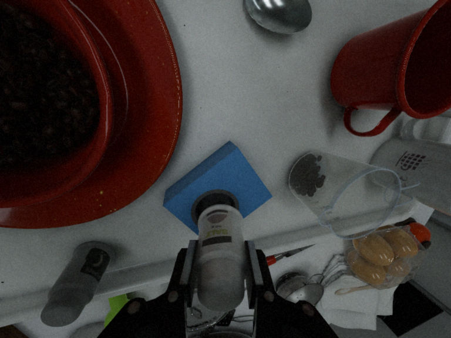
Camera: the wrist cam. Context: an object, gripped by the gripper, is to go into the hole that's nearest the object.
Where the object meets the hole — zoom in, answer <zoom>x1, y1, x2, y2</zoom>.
<zoom>140, 150, 320, 330</zoom>
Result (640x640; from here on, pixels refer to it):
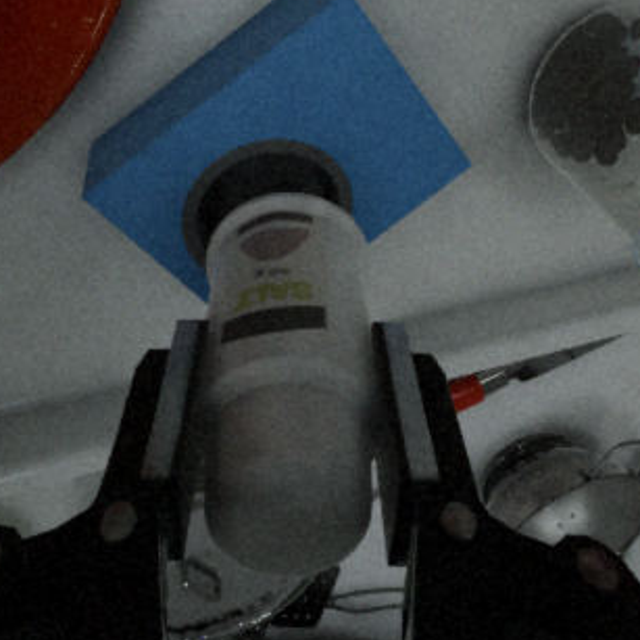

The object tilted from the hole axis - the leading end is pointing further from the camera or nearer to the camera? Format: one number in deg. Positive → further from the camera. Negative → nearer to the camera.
3

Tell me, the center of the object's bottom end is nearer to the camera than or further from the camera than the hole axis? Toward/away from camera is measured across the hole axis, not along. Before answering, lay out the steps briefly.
Leading end at [288, 259], hole at [269, 216]
Gap along the axis ≈ 26.6 mm
Pushed straight in, it lands at [270, 205]
Its miss has a component of 10.3 px nearer to the camera
Scale that way ≈ 2.61 px/mm
Offset = 10.3 / 2.61 = 3.9 mm
Answer: nearer

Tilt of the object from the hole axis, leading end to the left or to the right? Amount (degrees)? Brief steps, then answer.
Leading end at [288, 259]
50 mm back along its center line: [288, 423]
If it were straight, that would be at [337, 419]
The difference has a component of 48.4 px to the left
At about 5.03 px/mm, that's 48.4 / 5.03 = 9.6 mm
Its back end leans asin(9.6 / 50) = 11° that way, so its leading end points to the right
Answer: right, 11°

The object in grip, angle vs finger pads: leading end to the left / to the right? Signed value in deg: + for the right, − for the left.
-1

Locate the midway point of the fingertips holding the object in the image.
[288, 351]

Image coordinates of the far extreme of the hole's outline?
[286, 271]
